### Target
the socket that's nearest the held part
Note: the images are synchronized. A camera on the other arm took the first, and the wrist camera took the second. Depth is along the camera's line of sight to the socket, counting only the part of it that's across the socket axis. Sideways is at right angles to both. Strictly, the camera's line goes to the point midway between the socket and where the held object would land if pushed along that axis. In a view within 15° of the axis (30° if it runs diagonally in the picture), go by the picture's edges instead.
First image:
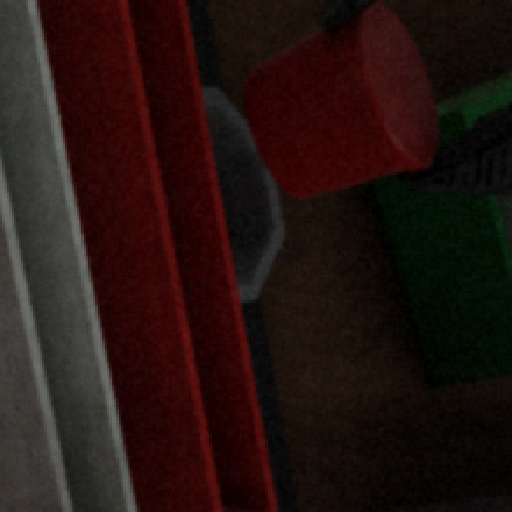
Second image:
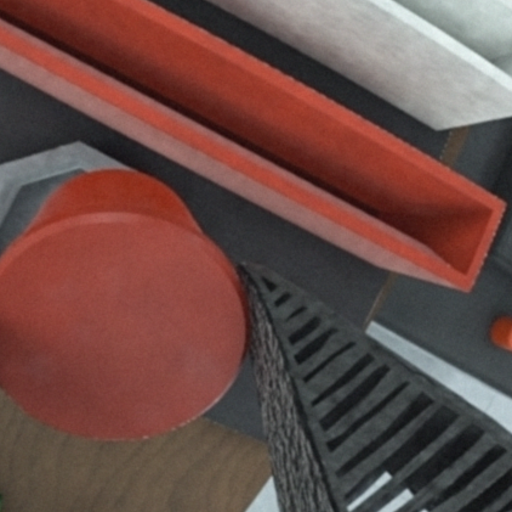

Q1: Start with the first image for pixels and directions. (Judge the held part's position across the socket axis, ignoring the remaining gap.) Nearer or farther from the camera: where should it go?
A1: farther

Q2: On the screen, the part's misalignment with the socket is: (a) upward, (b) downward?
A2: (a) upward

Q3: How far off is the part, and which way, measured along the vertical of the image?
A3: 9.5 mm toward the top

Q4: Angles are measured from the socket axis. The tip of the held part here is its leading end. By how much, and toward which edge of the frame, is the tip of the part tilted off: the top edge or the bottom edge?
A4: 6.1° toward the bottom edge

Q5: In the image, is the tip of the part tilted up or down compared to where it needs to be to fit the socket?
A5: down

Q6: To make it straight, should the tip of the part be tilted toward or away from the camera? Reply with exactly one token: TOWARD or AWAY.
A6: AWAY
